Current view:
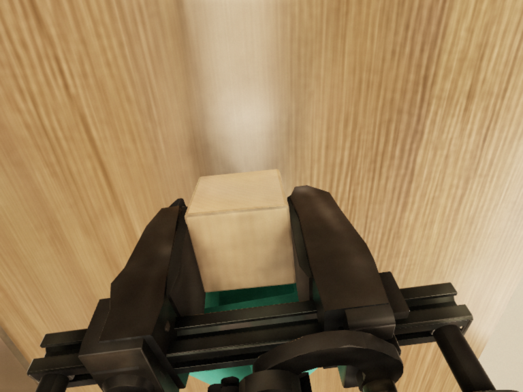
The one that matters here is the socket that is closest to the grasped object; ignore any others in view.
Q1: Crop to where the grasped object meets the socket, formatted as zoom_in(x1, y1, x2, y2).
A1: zoom_in(140, 150, 330, 340)
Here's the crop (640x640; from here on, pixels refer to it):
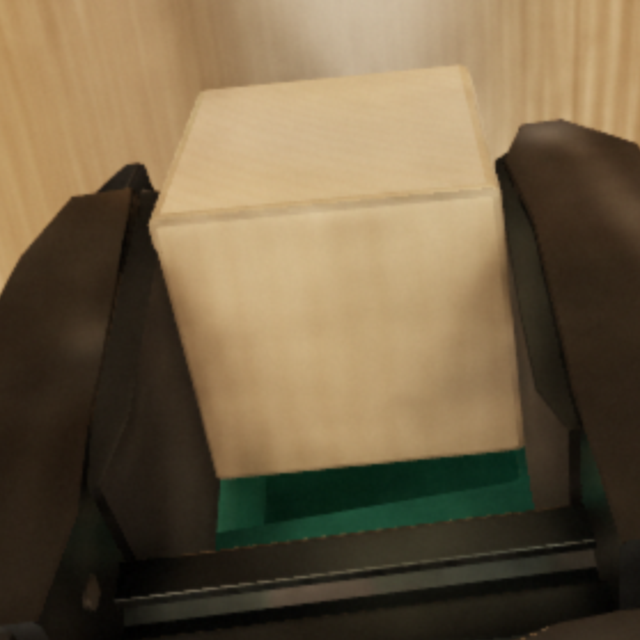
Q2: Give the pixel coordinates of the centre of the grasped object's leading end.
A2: x=370, y=376
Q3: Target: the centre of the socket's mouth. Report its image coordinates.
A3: x=360, y=399
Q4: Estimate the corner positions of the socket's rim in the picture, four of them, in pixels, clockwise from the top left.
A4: x=234, y=336, x=485, y=290, x=521, y=480, x=207, y=534
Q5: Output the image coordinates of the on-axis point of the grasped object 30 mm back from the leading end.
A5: x=332, y=126
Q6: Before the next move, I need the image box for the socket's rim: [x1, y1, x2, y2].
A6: [207, 290, 521, 534]
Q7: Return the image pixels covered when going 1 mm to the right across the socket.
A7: 8.9
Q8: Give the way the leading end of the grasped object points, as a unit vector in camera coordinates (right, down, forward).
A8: [0.11, 0.91, 0.41]
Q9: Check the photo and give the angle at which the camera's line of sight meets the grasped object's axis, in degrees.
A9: 54.5°
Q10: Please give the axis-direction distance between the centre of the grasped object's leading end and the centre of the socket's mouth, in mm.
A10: 4.3 mm
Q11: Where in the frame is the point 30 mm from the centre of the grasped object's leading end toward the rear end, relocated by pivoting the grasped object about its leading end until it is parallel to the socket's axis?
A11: x=307, y=146
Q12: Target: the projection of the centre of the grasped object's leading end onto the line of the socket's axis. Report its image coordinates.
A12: x=352, y=371
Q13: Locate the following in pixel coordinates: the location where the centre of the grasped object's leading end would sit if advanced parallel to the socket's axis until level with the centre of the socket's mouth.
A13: x=378, y=405
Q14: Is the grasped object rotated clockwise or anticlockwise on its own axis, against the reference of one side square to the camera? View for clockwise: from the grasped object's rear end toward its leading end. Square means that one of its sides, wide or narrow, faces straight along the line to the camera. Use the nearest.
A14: clockwise
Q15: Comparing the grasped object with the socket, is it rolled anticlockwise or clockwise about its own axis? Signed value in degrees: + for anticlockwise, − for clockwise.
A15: -1.1
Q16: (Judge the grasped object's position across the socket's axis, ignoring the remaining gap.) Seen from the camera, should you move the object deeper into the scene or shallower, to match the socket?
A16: Deeper
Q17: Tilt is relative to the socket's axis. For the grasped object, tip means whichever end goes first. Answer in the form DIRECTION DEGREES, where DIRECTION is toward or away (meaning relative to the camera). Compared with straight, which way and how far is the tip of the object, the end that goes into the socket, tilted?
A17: toward 5.9
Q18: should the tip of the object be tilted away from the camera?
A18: yes
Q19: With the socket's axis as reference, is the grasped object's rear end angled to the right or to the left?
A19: right
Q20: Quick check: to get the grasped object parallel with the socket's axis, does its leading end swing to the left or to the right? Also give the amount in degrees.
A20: right, 5.6°
